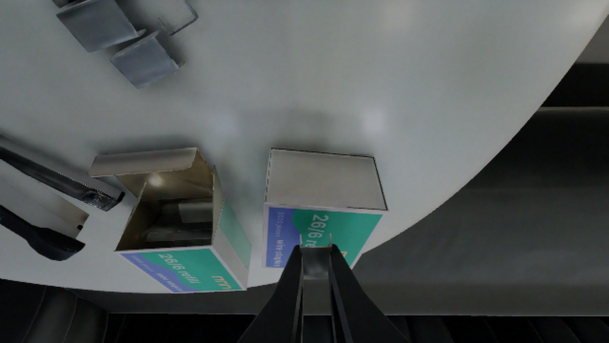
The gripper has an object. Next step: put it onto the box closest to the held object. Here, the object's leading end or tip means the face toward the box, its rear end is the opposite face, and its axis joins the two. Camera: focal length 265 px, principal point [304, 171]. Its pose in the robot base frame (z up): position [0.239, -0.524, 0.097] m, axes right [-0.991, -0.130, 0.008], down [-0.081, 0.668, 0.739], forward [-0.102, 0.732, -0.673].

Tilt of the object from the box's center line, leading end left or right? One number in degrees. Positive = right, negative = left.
-0.4
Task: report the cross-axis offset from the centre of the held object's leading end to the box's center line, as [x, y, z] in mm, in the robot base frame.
[-2.8, 14.2, 0.0]
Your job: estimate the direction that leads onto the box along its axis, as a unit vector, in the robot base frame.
[0.00, 0.00, -1.00]
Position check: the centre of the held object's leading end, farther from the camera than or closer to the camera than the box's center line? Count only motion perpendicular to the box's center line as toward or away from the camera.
Closer
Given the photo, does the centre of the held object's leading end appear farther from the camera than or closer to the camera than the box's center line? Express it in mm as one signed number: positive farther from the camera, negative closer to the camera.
-14
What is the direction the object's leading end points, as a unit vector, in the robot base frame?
[0.00, 0.03, -1.00]
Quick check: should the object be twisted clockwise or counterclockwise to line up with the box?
clockwise
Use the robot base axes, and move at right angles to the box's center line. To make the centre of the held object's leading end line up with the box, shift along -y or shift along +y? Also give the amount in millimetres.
14 mm +y
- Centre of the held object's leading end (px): [315, 251]
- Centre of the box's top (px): [315, 244]
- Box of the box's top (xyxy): [261, 203, 390, 272]
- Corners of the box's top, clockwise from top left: [263, 203], [390, 211], [350, 272], [261, 268]
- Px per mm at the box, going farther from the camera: 0.9
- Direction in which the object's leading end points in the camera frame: [-0.01, -0.72, 0.70]
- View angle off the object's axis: 62.8°
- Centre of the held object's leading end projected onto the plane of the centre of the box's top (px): [314, 230]
